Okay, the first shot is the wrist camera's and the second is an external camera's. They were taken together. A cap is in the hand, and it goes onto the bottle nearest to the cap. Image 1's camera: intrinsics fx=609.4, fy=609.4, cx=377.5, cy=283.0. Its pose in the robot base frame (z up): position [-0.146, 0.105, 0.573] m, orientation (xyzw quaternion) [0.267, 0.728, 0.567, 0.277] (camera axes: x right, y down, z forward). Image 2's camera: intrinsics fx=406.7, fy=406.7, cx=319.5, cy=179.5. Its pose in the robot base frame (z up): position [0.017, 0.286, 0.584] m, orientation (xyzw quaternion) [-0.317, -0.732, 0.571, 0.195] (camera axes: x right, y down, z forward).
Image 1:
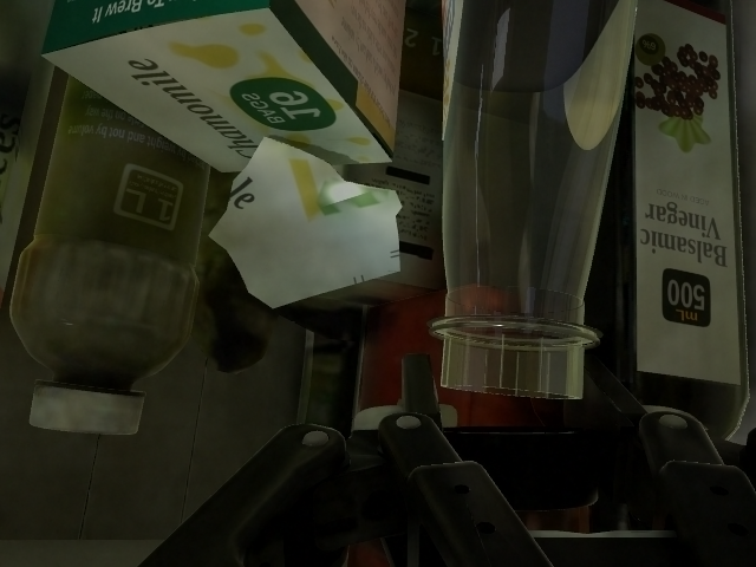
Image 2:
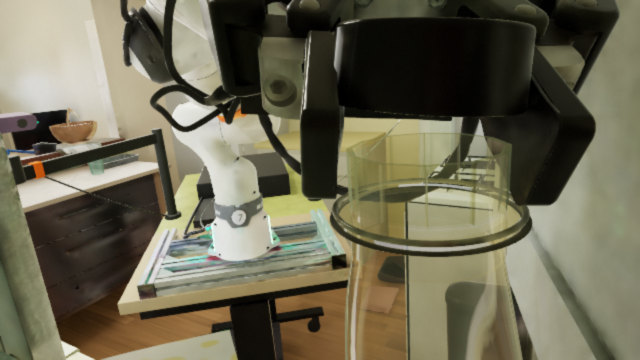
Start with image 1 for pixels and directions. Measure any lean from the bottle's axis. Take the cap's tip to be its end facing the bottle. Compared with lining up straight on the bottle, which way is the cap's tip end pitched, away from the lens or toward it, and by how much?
Toward the lens, 2°
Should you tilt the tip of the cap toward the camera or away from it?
away
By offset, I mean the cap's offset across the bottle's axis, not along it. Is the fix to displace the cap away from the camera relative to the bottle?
Yes
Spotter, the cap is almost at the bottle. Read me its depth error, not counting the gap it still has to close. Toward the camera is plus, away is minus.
+1.9 mm
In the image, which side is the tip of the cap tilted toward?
Left
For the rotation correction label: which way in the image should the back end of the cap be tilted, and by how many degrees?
Left, 5°
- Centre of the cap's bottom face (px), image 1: (508, 428)
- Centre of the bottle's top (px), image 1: (508, 392)
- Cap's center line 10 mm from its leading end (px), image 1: (510, 471)
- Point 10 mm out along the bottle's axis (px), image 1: (506, 433)
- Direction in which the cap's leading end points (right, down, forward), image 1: [0.00, -0.98, 0.19]
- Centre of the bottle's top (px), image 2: (424, 146)
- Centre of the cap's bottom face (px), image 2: (422, 104)
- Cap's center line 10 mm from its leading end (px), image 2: (427, 56)
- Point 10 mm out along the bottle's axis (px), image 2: (424, 100)
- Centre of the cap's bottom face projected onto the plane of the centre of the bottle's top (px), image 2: (423, 144)
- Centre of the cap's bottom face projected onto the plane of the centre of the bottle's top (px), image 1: (510, 392)
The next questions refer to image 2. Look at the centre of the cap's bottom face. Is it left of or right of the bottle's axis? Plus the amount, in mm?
0.3 mm left
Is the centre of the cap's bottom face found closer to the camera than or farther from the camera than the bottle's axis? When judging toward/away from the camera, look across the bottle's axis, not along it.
Farther
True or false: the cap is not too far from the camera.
False
